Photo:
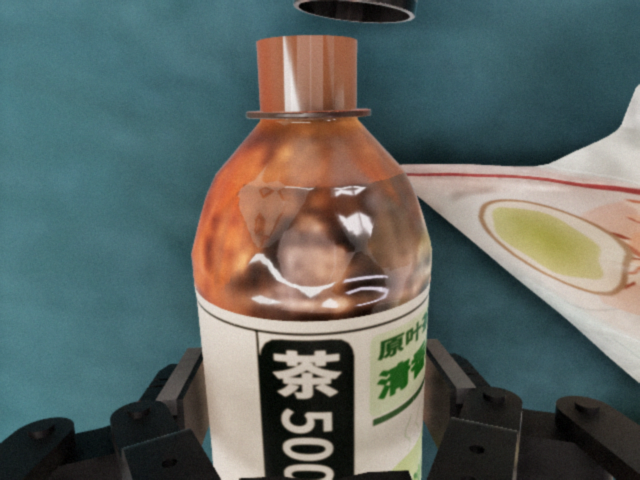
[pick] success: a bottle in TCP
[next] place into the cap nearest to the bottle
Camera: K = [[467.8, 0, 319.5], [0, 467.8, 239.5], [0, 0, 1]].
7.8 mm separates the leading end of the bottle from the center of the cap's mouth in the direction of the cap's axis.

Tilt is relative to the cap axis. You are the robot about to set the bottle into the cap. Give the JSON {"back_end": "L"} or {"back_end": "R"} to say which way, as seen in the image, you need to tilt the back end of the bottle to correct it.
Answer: {"back_end": "L"}
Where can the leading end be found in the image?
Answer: x=306, y=41
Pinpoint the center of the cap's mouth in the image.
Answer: x=353, y=12
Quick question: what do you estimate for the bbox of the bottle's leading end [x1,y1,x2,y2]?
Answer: [256, 35, 356, 47]
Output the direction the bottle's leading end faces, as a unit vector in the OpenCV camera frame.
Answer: [-0.02, -0.96, -0.29]
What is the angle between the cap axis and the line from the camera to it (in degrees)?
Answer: 81
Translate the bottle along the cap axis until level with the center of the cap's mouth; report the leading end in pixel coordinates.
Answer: x=309, y=7
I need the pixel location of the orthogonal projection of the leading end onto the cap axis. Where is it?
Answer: x=350, y=46
